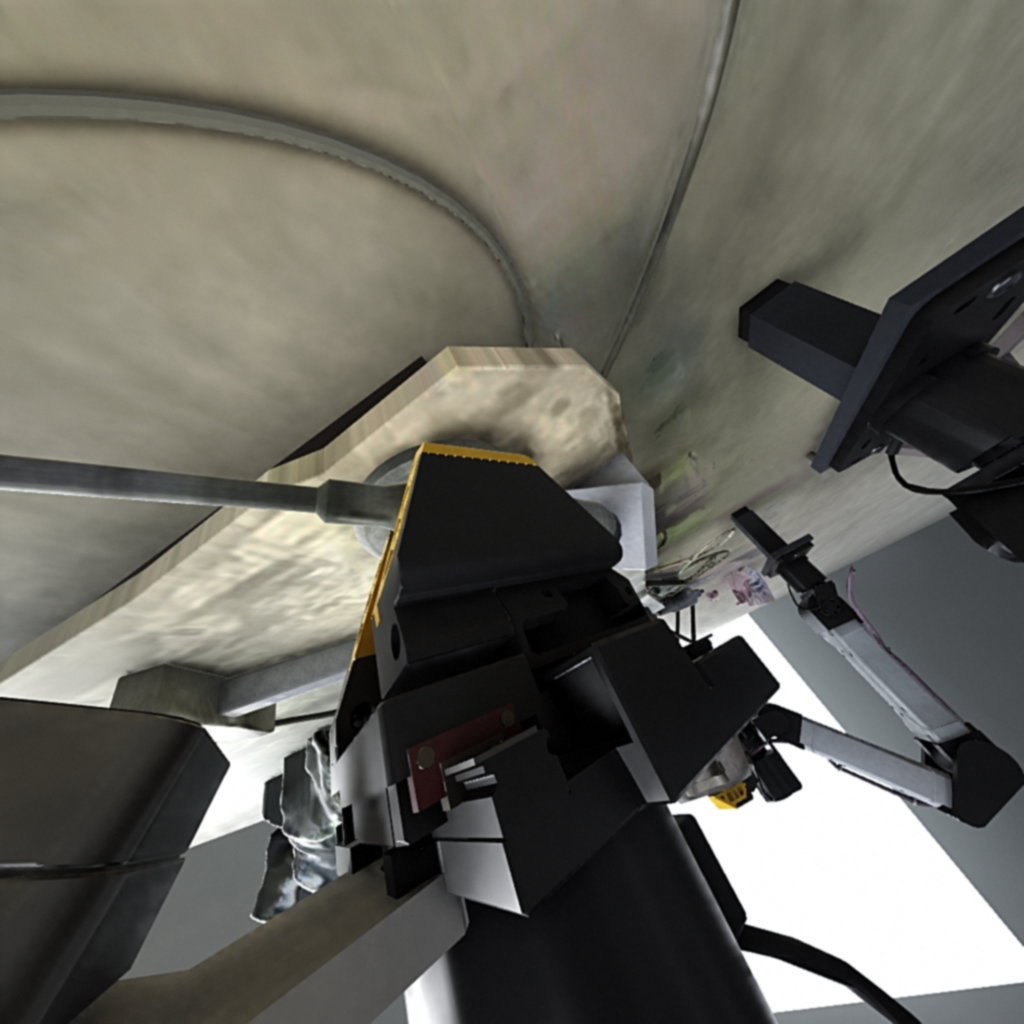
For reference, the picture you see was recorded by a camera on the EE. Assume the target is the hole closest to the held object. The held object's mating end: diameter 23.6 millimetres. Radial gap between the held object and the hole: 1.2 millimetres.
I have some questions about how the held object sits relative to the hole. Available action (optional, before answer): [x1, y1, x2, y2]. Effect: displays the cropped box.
[530, 460, 650, 580]
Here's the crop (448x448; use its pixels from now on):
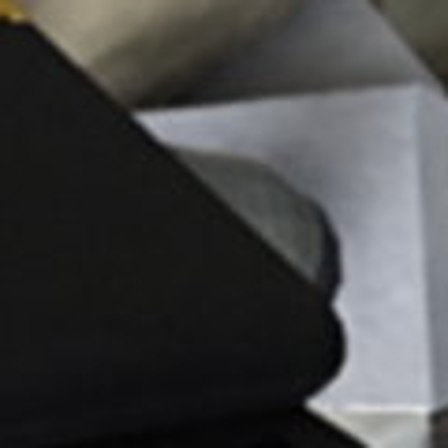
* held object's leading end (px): [270, 244]
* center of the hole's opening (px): [250, 264]
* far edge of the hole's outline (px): [166, 260]
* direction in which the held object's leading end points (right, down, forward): [0.84, 0.08, 0.53]
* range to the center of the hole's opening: 17.8 cm
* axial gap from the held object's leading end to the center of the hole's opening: 7 mm
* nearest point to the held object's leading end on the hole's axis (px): [234, 264]
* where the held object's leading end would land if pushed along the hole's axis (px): [285, 245]

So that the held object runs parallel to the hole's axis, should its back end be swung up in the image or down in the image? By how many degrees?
down, 1.3°

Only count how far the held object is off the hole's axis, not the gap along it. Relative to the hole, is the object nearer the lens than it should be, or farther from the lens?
Nearer

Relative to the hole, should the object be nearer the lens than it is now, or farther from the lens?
Farther

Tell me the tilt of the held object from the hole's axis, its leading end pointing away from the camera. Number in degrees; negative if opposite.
-23.9
